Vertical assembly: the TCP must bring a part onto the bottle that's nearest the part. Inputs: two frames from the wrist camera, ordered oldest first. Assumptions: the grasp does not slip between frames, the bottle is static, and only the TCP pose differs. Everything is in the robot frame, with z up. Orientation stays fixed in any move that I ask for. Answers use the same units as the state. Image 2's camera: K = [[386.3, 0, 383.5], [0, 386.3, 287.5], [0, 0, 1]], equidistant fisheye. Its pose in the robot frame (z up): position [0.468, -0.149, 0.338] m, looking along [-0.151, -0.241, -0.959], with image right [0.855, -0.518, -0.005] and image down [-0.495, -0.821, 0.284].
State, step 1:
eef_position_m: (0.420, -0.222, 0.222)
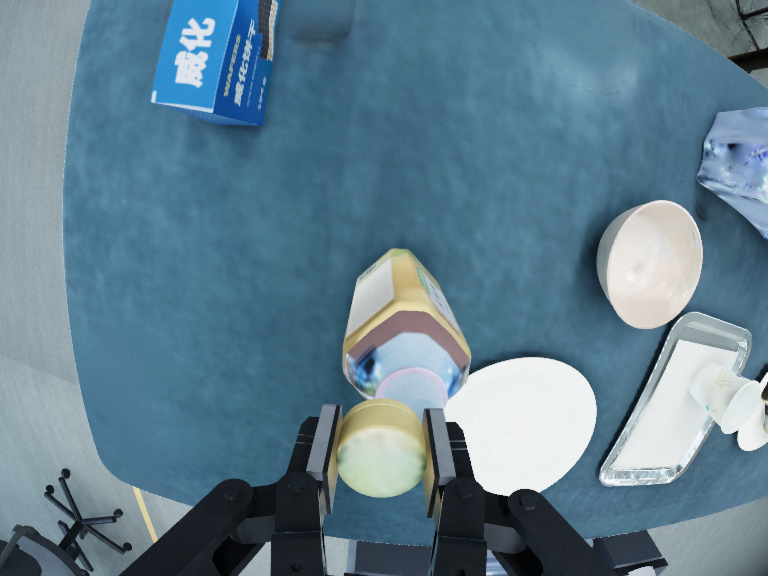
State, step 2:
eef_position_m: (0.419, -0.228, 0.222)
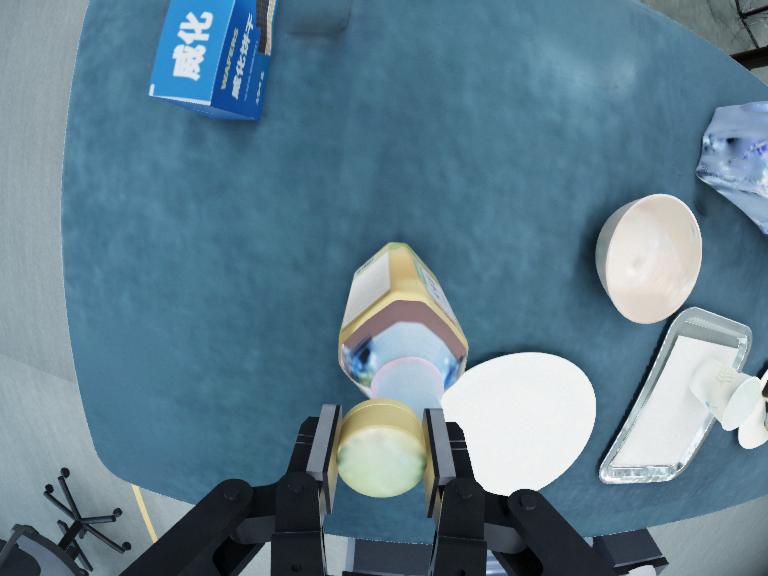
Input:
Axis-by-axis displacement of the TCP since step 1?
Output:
(-0.001, -0.006, 0.000)

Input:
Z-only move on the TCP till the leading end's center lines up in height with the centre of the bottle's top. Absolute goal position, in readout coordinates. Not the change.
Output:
(0.419, -0.228, 0.209)

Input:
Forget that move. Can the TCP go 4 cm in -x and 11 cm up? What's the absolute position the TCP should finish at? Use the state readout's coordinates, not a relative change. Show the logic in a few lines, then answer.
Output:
Now at (0.419, -0.228, 0.222)
Move by (-0.040, 0.000, 0.110)
x: 0.419 - 0.040 = 0.379
y: -0.228 + 0.000 = -0.228
z: 0.222 + 0.110 = 0.332
Answer: (0.379, -0.228, 0.332)
